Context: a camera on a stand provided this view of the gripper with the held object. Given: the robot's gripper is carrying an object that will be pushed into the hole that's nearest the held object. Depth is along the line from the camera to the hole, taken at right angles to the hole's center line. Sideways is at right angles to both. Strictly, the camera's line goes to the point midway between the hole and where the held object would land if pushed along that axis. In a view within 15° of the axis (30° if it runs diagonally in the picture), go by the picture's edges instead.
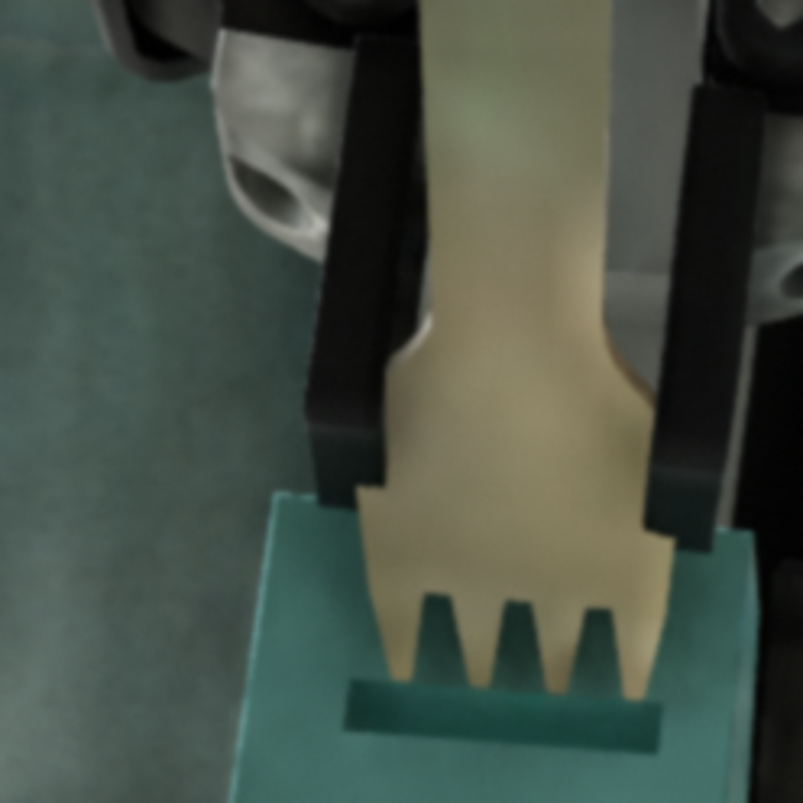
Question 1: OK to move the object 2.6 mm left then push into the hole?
Not yet. Swing the object's back end 11 degrees left and 15 degrees toward the camera, pivoting on its leading end. Turn it 2 degrees clockwise, as seen from its back end. Then make that move, and slide it straight in.

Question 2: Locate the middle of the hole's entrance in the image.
[503, 717]

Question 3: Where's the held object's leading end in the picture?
[519, 681]

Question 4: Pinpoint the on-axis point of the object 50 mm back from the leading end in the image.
[518, 322]

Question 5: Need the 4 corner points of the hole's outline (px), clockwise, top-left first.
[349, 679], [663, 703], [658, 755], [342, 730]

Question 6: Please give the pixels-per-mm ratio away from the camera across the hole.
9.3

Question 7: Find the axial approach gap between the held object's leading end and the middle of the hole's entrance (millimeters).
5.0 mm

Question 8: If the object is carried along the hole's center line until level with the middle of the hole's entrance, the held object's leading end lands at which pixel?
[524, 699]

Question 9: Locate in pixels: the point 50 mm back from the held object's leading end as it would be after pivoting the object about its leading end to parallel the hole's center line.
[450, 469]
